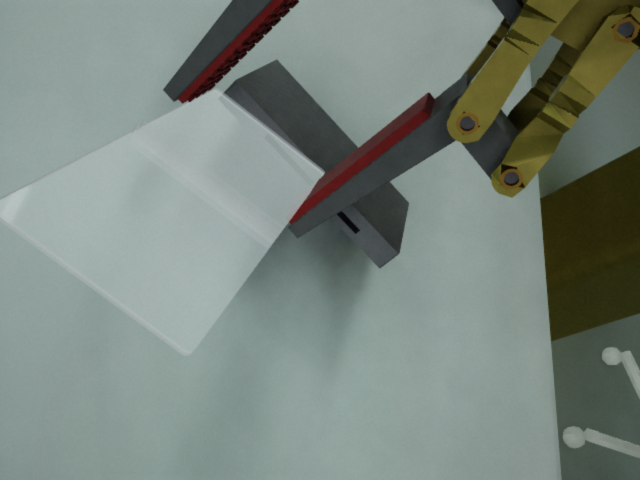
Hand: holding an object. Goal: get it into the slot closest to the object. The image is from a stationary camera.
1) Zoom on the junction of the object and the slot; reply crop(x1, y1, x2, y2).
crop(10, 0, 400, 390)
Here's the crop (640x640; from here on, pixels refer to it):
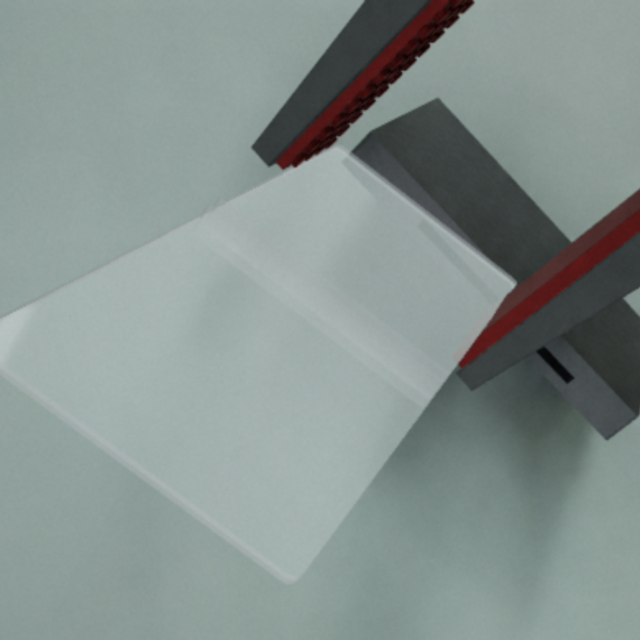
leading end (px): (427, 215)
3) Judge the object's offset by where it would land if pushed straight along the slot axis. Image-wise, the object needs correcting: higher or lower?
Lower
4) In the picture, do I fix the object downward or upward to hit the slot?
Fix it downward in the picture.
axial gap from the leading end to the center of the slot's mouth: 2.9 mm
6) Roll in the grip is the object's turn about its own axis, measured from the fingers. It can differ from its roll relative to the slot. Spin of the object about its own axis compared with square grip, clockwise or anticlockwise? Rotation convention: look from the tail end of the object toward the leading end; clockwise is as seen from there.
anticlockwise
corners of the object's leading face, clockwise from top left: (339, 142), (518, 281), (514, 287), (335, 148)
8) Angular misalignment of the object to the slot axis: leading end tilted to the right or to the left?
right
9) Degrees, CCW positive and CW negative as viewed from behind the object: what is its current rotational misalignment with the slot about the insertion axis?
10.0°
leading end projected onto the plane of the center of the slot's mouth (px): (431, 212)
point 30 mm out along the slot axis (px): (465, 351)
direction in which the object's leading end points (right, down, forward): [0.24, -0.42, 0.88]
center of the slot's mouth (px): (496, 303)
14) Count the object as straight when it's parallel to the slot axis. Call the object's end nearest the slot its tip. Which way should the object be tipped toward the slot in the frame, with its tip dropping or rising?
dropping
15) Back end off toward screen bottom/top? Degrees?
Toward screen bottom, 1.9°
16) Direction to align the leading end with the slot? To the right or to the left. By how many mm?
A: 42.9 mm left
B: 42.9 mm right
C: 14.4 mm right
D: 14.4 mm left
C
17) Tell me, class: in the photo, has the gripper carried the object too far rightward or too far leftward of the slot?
It has carried it too far leftward.
